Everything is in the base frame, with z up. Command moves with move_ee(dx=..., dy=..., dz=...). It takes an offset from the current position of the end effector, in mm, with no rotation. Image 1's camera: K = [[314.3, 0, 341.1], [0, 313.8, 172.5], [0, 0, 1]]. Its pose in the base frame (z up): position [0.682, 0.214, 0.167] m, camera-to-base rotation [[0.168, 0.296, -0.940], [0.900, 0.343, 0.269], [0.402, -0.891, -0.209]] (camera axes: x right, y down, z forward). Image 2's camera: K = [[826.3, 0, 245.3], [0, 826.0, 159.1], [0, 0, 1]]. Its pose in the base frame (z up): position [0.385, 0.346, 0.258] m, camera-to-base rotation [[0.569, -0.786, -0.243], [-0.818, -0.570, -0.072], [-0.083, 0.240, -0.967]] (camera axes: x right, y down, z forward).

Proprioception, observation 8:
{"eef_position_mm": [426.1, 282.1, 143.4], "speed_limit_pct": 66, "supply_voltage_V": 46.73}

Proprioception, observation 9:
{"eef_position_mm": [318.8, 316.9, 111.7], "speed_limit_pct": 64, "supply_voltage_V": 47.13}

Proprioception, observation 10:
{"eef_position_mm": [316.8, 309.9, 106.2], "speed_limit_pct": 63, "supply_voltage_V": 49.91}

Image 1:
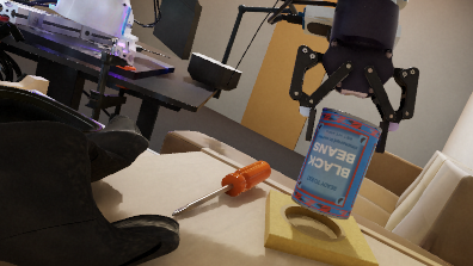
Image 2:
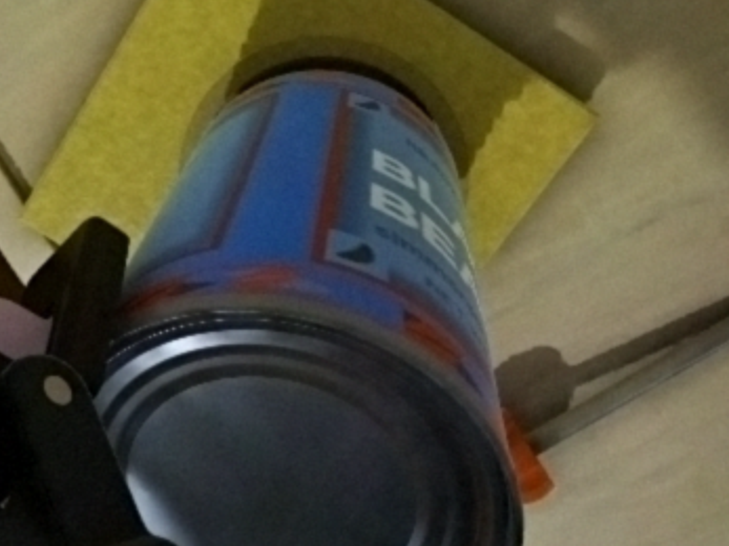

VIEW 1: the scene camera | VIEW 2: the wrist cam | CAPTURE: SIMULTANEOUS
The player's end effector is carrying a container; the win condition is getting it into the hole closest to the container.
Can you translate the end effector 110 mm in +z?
move_ee(dx=0.0, dy=0.0, dz=110.0)
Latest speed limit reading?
63%
